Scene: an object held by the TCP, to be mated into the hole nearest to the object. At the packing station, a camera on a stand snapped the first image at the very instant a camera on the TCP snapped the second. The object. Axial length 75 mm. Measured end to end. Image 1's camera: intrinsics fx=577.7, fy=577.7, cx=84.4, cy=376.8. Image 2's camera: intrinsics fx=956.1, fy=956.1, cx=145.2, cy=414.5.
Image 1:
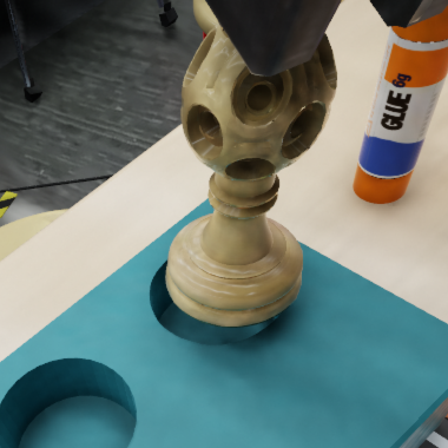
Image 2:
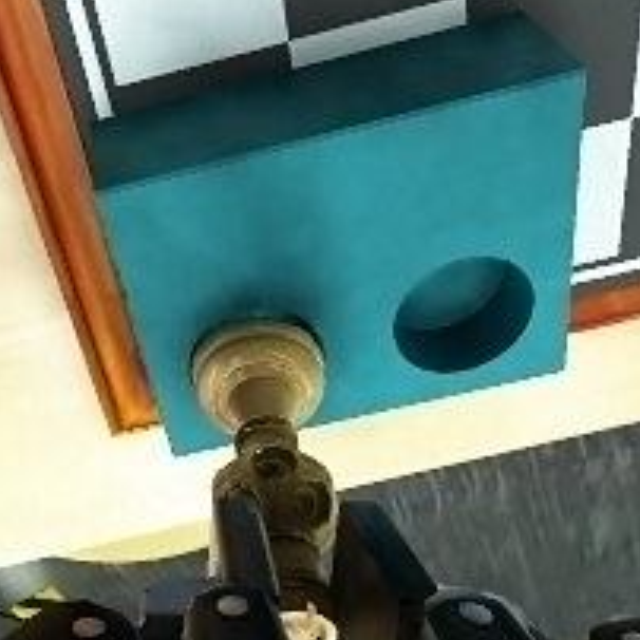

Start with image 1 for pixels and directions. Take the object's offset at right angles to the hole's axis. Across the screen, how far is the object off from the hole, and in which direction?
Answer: 3.5 mm to the right

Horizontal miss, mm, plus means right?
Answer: 3.5 mm

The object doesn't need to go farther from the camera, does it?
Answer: Yes, it does.

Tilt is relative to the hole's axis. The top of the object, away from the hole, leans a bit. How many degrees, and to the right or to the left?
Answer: 3° to the right

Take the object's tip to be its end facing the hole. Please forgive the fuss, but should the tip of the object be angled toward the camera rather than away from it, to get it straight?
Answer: No
